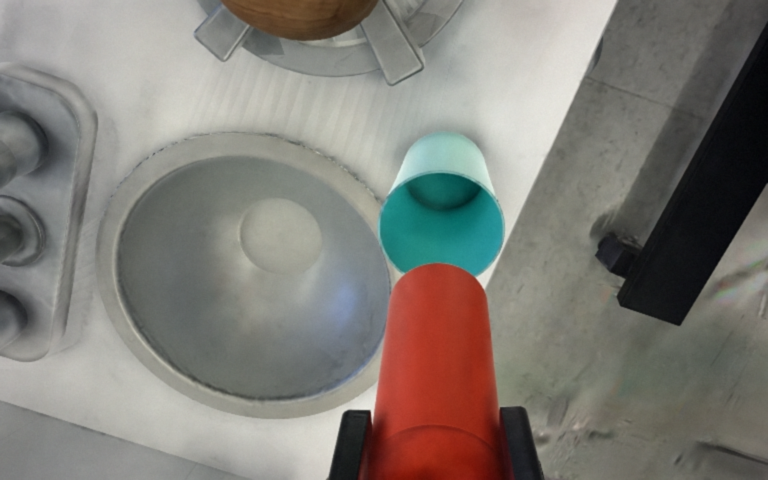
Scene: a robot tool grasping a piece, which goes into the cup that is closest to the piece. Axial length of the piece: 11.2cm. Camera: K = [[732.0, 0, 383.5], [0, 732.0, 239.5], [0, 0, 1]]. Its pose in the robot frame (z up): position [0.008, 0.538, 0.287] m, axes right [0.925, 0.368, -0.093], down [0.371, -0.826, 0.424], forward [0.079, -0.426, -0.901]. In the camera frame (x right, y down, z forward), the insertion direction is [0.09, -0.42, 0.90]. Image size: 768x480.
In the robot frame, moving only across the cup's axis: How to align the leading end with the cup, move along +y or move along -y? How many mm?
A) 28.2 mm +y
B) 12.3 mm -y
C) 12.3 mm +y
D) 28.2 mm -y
C
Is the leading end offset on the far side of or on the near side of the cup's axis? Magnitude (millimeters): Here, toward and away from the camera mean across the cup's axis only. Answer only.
13.3 mm to the far side
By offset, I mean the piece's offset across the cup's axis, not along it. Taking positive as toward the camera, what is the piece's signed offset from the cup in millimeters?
-13.3 mm
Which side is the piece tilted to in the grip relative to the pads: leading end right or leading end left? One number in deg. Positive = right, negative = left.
1
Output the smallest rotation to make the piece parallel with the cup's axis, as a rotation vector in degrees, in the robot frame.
[-1, -2, 0]
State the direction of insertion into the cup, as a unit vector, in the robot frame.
[0.00, 0.00, -1.00]
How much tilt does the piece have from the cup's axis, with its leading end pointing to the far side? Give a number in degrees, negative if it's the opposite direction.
-2
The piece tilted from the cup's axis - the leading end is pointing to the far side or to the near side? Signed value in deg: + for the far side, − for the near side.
-2
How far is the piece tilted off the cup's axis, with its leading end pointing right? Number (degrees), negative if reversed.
-1
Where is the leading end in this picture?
x=438, y=303
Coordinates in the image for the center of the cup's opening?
x=440, y=230
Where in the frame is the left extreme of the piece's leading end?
x=389, y=301
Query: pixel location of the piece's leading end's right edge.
x=487, y=306
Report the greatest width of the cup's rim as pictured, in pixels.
122
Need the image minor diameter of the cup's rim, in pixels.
111
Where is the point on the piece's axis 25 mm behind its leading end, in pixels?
x=437, y=344
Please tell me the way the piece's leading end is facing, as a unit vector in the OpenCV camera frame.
[0.07, -0.45, 0.89]
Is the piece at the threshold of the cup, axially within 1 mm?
No
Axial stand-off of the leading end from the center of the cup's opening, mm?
32.7 mm
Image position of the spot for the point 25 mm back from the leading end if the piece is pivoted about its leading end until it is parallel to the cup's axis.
x=436, y=343
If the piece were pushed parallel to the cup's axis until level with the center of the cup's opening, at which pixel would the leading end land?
x=440, y=261
